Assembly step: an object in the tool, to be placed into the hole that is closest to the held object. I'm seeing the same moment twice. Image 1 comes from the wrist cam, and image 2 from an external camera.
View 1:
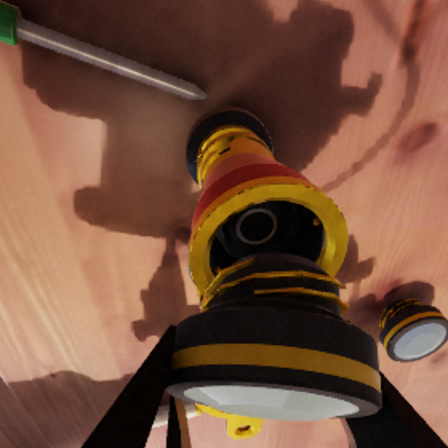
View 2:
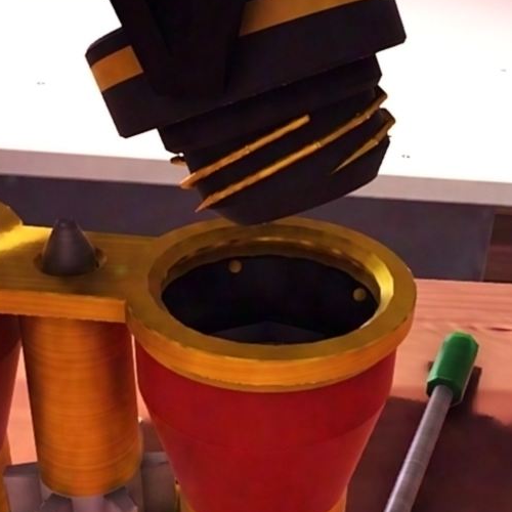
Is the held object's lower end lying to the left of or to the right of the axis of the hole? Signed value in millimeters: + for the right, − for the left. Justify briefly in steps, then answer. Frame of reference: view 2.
Leading end at (307, 198), hole at (273, 276)
Gap along the axis ≈ 15.4 mm
Pushed straight in, it lands at (303, 272)
Its miss has a component of 29.7 px to the right
Scale that way ≈ 5.35 px/mm
Offset = 29.7 / 5.35 = 5.6 mm
So: 5.6

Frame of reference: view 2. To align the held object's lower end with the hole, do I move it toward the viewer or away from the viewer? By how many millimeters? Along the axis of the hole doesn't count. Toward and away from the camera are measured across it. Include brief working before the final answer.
View 2: leading end at (307, 198), hole at (273, 276)
View 1: leading end at (276, 276), hole at (270, 258)
Let g be the gap along the axis, d the offset away from view 2's camera, and s the offset to the right in view 2
s ≈ 5.5 mm
In view 2 it looks 14.4 mm out along the axis: 0.87 g + 0.5 d - 0.01 s = 14.4
In view 1 it looks -0.2 mm across the axis (right is positive): -0.94 d + 0.33 s = -0.2
Solving: g = 15.4 mm, d = 2.1 mm
So: Toward, 2.1 mm

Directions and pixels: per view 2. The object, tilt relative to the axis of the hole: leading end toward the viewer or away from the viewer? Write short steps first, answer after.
If it were straight, the object would be seen about 66° from end-on
It's seen about 82° from end-on
Its back end leans 82 - 66 = 16° away from the viewer, so its leading end points toward the viewer
So: Toward

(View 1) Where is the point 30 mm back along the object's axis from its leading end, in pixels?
(270, 382)

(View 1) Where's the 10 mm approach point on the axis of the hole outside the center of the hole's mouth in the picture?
(278, 278)

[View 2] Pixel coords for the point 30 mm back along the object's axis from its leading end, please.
(246, 33)

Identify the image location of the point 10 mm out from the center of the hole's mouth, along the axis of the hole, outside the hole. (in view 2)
(275, 228)

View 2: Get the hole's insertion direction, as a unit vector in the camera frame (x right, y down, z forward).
[-0.11, 0.86, 0.49]

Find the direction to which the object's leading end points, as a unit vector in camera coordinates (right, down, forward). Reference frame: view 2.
[0.31, 0.91, 0.27]

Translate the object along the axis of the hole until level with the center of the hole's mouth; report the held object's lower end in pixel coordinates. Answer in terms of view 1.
(264, 245)

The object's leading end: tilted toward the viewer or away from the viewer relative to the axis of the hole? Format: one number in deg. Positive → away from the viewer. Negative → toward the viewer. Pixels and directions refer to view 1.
-18

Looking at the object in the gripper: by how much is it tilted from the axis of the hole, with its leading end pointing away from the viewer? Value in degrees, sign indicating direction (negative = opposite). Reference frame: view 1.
-18

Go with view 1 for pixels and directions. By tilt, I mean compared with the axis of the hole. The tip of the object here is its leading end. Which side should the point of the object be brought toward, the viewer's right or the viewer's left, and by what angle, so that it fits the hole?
The viewer's left, 22°

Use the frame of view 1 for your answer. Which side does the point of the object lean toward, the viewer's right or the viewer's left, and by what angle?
The viewer's right, 22°
